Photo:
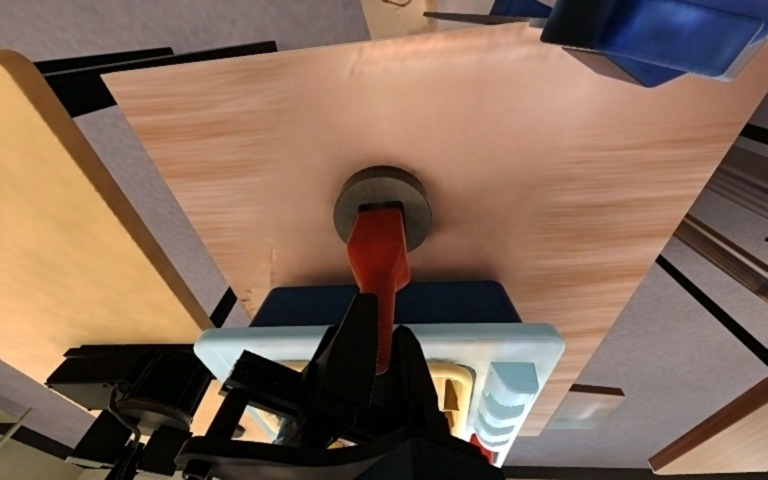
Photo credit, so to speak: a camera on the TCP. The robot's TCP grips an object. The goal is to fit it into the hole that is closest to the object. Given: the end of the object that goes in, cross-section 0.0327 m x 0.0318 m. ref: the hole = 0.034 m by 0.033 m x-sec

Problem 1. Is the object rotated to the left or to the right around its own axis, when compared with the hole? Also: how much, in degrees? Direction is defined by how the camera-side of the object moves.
Left, 2°
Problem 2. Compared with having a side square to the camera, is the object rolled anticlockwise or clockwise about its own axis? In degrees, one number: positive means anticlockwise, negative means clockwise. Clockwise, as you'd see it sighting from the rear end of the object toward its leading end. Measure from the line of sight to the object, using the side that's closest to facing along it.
13
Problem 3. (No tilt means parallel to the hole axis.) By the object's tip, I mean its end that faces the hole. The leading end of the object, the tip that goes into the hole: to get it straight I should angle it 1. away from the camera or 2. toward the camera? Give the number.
2
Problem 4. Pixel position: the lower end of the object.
[381, 229]
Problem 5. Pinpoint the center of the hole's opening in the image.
[382, 222]
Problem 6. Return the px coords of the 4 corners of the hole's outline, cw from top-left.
[356, 204], [402, 200], [406, 238], [364, 241]
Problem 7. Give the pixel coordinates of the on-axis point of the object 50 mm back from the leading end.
[378, 275]
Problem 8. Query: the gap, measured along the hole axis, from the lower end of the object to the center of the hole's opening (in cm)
0.9 cm
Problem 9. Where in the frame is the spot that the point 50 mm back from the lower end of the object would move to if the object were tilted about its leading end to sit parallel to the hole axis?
[378, 279]
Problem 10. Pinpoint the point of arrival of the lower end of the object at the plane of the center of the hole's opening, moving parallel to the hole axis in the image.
[382, 222]
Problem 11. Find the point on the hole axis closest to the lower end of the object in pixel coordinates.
[381, 228]
